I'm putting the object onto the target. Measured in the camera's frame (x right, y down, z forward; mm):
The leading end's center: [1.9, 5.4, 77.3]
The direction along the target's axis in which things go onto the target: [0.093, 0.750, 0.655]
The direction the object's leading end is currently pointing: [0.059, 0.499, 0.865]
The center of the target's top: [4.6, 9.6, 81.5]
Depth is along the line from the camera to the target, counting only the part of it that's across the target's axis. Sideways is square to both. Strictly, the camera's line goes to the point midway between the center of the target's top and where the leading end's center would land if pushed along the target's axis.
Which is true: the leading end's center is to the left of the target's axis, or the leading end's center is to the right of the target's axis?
Left
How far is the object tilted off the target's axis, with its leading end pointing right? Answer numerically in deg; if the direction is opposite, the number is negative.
-1
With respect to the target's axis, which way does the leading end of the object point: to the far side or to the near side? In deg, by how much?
19 degrees to the far side
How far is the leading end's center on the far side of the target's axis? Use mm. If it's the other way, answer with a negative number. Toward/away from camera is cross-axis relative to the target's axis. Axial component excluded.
-0.3
